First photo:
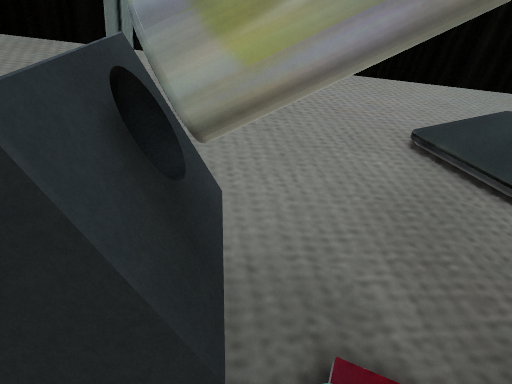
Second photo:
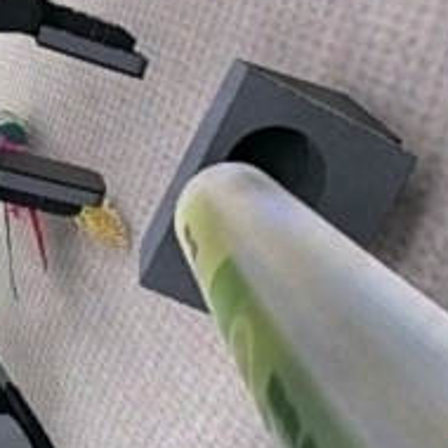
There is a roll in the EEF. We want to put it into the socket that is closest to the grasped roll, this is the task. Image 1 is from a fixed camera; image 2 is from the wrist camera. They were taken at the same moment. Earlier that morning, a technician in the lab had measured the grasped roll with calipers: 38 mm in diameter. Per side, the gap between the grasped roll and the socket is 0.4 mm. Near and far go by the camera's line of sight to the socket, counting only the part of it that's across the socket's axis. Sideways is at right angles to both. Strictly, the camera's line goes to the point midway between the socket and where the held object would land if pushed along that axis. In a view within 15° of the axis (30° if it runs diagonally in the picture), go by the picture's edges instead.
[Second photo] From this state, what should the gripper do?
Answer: Tilt the roll's tail end 6.4 deg to the left, pivoting on its leading end. Move the roll 20.2 mm to the right and 0.6 mm nearer to the camera. Then guide it straight in.
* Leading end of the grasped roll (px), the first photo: (166, 76)
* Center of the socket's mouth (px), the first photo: (152, 124)
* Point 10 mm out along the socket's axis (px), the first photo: (179, 110)
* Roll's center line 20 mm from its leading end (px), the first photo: (238, 42)
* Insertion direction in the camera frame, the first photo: [-0.90, 0.42, 0.14]
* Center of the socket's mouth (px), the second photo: (274, 178)
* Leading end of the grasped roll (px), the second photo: (229, 216)
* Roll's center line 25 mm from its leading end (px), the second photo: (245, 237)
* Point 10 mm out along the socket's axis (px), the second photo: (279, 185)
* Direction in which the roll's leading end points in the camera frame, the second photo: [-0.34, -0.11, 0.93]
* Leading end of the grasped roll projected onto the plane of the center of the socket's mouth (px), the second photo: (225, 203)
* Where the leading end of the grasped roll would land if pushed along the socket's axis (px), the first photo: (114, 104)
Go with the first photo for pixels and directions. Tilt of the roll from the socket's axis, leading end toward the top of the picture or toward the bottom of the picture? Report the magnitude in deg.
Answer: 2.5 deg up
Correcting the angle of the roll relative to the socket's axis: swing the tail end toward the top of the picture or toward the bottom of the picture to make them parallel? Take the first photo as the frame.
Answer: Up
